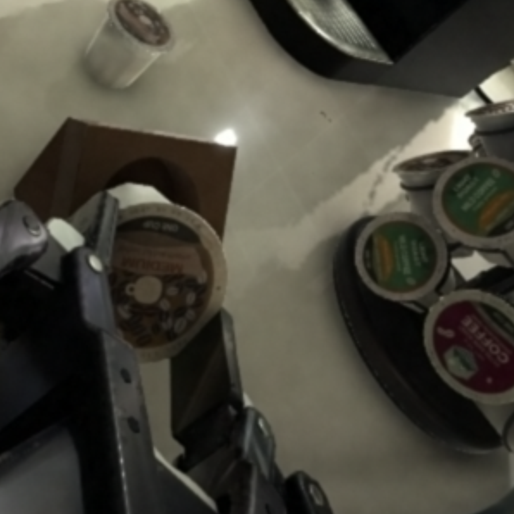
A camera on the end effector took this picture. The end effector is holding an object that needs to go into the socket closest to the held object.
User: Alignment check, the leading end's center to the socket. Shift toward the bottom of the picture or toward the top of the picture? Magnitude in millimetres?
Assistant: Up, 5 mm

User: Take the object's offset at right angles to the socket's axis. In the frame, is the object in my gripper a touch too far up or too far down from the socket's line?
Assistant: down

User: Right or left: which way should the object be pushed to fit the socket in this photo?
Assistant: It should be pushed to the right.

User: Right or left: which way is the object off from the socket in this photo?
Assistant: It's off to the left.

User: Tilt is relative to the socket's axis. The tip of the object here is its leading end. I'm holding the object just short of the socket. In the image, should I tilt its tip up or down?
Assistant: Down

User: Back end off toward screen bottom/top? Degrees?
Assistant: Toward screen bottom, 6°

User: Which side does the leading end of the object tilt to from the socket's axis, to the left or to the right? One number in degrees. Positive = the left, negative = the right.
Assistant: -10

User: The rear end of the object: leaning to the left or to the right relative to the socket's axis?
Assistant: Left
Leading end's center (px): x=129, y=230
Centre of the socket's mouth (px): x=149, y=212
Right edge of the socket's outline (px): x=199, y=207
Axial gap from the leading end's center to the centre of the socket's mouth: 5 mm
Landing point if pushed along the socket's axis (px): x=126, y=227
